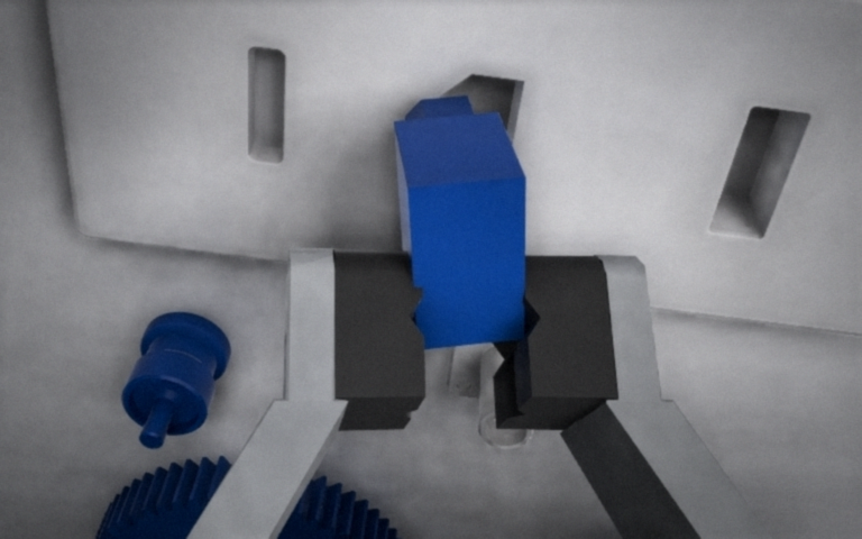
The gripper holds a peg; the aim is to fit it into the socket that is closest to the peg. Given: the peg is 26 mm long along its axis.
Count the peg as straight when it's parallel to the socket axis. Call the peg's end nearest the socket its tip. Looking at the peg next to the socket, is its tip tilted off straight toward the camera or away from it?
Its tip is tilted off away from the camera.

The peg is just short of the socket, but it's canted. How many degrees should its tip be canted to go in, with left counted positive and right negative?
-10°

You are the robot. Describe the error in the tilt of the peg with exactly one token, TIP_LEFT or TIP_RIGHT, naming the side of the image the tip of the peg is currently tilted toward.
TIP_LEFT

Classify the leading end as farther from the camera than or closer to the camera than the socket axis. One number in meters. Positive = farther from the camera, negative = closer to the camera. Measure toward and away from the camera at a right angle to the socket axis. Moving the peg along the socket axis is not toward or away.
+0.002

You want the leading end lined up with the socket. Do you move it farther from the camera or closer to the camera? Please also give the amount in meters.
0.002 m closer

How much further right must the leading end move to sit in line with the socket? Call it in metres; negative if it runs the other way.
+0.004

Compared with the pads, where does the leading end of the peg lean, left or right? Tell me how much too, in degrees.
0°
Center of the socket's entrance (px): (473, 141)
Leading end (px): (438, 157)
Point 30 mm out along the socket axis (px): (464, 285)
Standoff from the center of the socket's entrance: 0.002 m
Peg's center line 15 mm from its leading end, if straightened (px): (431, 224)
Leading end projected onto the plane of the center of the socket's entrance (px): (439, 148)
